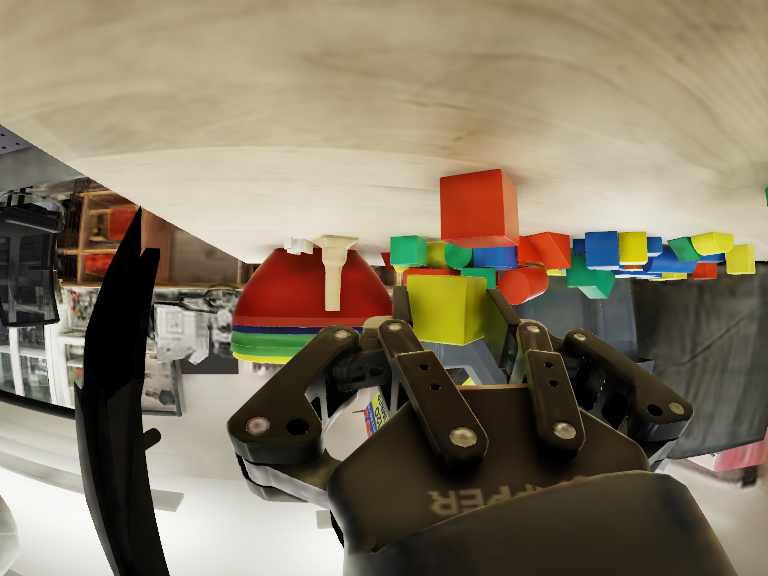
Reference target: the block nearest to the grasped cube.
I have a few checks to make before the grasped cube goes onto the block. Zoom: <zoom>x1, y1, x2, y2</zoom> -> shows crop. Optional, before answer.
<zoom>290, 170, 570, 450</zoom>
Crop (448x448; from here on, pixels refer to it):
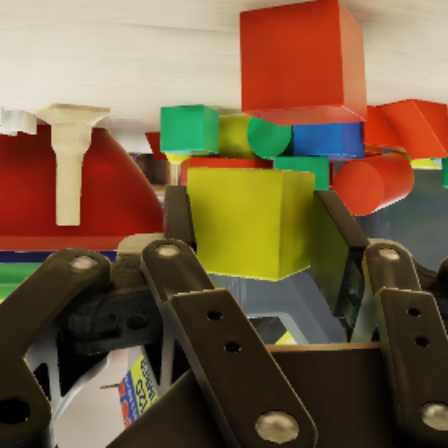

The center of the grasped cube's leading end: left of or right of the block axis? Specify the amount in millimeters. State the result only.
Left, 15.7 mm

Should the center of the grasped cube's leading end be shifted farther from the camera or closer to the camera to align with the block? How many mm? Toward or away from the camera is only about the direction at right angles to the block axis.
Can't tell exactly from this view: probably between 10.0 mm closer and 3.0 mm farther. A closer look or another angle would help.

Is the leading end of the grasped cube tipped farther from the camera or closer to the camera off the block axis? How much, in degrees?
Closer, 2.1 degrees

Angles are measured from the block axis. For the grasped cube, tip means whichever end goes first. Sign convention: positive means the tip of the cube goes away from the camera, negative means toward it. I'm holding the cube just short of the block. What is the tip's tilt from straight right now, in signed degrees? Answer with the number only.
-2.1

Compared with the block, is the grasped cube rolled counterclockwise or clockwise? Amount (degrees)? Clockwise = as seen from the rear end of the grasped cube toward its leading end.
Clockwise, 0.7 degrees

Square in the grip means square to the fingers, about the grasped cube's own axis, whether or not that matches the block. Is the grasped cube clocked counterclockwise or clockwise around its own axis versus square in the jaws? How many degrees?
Counterclockwise, 34.0 degrees

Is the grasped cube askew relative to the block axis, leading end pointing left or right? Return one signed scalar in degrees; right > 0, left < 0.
1.8

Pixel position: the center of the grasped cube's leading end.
(254, 169)

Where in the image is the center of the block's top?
(307, 117)

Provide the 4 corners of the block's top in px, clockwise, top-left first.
(239, 113), (343, 106), (368, 122), (279, 126)
